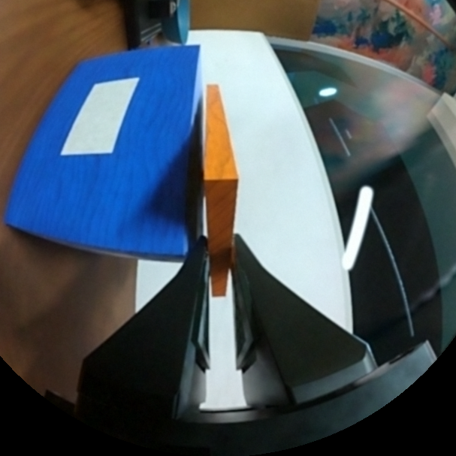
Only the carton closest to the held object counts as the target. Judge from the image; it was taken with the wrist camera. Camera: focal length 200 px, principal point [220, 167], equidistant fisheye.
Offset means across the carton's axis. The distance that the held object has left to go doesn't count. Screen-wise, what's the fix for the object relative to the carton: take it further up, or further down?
Take it further up on the screen.

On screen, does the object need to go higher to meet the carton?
Yes
